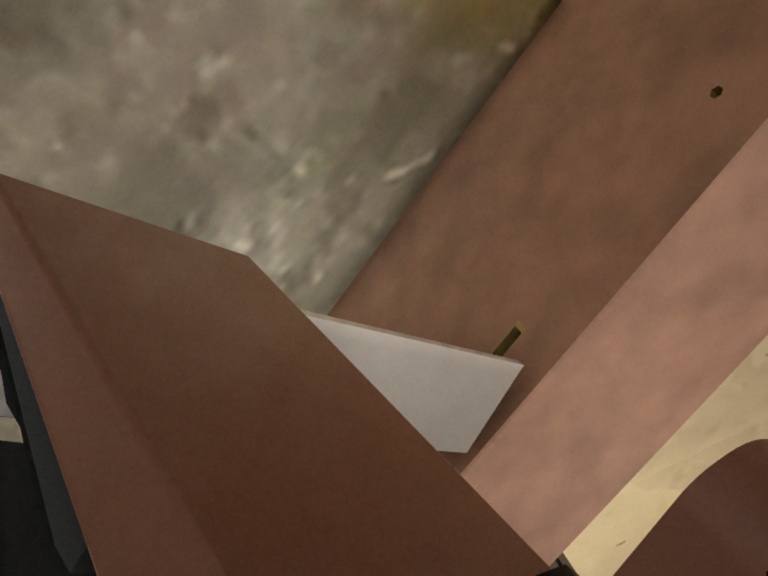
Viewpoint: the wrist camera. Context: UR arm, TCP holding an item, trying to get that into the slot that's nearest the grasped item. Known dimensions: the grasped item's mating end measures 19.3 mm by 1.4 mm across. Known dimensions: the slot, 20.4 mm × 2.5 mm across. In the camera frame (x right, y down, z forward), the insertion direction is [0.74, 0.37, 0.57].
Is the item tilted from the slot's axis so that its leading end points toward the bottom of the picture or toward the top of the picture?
Up
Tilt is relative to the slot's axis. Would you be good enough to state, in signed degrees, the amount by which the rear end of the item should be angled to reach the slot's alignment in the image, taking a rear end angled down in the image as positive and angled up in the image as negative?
-7°
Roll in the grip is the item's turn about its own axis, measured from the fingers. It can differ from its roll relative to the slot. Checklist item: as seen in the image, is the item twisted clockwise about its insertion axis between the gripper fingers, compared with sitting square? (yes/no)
No
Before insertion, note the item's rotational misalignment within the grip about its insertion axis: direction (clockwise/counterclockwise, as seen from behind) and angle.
Counterclockwise, 3°
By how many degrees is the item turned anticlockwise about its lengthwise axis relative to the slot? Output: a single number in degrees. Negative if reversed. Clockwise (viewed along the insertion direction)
6
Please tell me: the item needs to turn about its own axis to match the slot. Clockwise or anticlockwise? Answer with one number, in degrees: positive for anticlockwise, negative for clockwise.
-6
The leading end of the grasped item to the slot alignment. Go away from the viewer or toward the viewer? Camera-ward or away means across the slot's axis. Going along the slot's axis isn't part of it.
Away
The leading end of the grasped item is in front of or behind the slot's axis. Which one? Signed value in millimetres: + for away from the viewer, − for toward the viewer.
-13.2
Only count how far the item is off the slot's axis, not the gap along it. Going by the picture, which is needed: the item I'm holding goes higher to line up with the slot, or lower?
higher
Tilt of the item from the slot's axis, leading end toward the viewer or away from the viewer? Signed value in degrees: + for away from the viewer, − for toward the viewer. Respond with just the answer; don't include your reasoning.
12
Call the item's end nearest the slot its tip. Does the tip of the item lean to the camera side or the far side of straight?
It leans to the far side, by 12°.
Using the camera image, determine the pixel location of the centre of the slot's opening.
[484, 370]
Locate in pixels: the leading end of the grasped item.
[493, 407]
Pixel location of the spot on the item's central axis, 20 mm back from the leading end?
[420, 393]
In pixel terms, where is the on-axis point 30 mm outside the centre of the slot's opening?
[364, 314]
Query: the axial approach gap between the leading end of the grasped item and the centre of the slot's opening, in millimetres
7.0
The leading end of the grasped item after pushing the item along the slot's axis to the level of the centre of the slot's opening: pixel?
[520, 419]
